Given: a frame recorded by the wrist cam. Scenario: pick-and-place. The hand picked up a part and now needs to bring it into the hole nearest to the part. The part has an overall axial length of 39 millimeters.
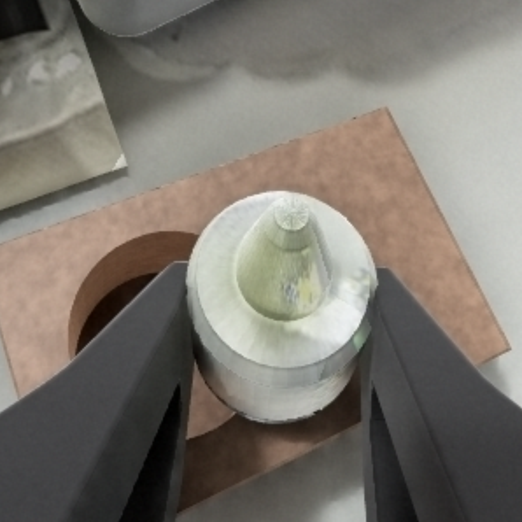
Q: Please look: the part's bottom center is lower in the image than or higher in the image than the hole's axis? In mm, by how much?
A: Lower, 1.3 mm
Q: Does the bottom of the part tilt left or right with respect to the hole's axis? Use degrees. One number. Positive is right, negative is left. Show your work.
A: Bottom at (274, 333)
30 mm back along its center line: (281, 245)
If it were straight, that would be at (319, 277)
The difference has a component of 37.3 px left
At about 9.37 px/mm, that's 37.3 / 9.37 = 4.0 mm
Its rear end leans asin(4.0 / 30) = 8° that way, so its bottom points right
Answer: +8
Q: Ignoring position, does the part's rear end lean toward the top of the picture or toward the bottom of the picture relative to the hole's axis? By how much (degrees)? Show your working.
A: Bottom at (274, 333)
30 mm back along its center line: (281, 245)
If it were straight, that would be at (319, 277)
The difference has a component of 32.0 px toward the top of the picture
At about 9.5 px/mm, that's 32.0 / 9.5 = 3.4 mm
Its rear end leans asin(3.4 / 30) = 7° that way, so its bottom points toward the bottom of the picture
Answer: Up, 7°
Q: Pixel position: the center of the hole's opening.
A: (170, 330)
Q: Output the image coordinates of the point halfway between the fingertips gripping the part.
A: (280, 303)
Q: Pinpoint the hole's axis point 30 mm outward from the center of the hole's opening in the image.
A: (184, 276)
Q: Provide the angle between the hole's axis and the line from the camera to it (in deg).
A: 11°
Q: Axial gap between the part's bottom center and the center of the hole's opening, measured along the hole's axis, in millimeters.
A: Unclear from nearly end-on: roughly 0 to 10 mm. A side view would settle it.
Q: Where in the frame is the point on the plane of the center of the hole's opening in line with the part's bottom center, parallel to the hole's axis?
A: (266, 343)
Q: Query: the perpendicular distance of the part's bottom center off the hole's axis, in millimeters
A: 13.6 mm
